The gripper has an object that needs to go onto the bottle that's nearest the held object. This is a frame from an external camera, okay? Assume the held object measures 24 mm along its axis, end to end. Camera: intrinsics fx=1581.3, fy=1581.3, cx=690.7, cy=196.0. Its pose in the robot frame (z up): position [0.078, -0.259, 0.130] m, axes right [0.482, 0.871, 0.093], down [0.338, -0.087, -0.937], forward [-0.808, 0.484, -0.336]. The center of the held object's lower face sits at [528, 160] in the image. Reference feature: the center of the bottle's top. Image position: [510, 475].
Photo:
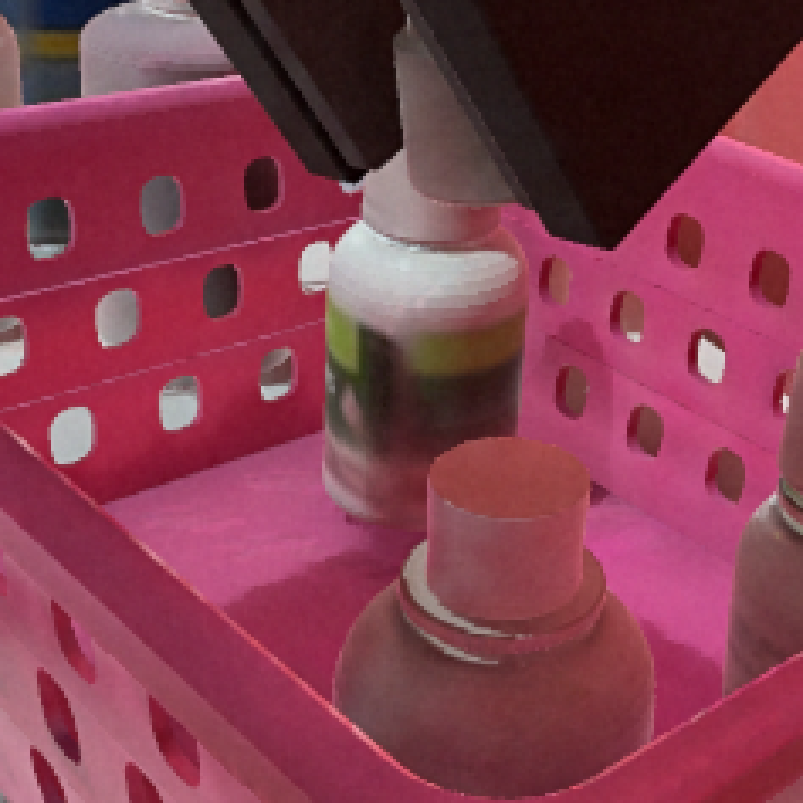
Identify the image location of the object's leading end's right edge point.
[645, 139]

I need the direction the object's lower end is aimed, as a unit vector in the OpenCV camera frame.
[0.16, 0.91, 0.39]

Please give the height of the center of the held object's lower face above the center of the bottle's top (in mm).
30 mm

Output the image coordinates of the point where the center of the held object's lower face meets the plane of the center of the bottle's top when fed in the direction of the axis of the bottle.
[508, 473]

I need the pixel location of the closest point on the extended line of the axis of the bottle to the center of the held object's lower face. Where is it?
[529, 161]

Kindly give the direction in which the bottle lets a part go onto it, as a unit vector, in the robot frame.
[0.00, 0.00, -1.00]

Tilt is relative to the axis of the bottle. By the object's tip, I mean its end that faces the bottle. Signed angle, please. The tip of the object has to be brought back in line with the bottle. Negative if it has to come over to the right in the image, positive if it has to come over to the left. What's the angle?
15°

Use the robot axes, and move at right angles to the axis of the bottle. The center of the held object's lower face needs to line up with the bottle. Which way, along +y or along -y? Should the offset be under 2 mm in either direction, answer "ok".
ok

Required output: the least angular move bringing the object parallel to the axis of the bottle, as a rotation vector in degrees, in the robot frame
[-14, 4, 0]
